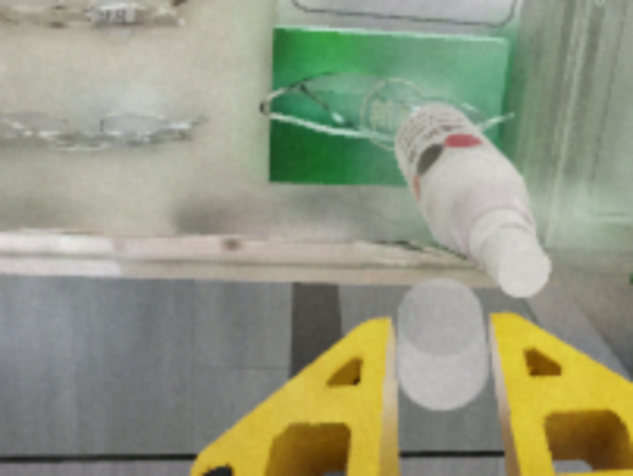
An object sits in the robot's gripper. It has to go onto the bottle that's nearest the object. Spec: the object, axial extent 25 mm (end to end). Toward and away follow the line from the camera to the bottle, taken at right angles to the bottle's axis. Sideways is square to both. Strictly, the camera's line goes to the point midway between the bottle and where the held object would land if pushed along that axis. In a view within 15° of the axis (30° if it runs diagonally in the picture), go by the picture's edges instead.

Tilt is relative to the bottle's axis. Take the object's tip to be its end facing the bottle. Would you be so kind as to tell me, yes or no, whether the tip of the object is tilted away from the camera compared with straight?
Yes
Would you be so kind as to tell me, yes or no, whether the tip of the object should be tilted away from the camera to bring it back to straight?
No
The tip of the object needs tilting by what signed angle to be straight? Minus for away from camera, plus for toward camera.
+10.4°
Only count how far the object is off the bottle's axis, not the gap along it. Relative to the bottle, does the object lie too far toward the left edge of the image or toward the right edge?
It lies too far toward the left edge.
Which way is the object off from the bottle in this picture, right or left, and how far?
Left, 19 mm
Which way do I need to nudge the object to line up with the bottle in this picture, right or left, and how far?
Right, 19 mm
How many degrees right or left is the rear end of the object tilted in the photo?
4.8° left.
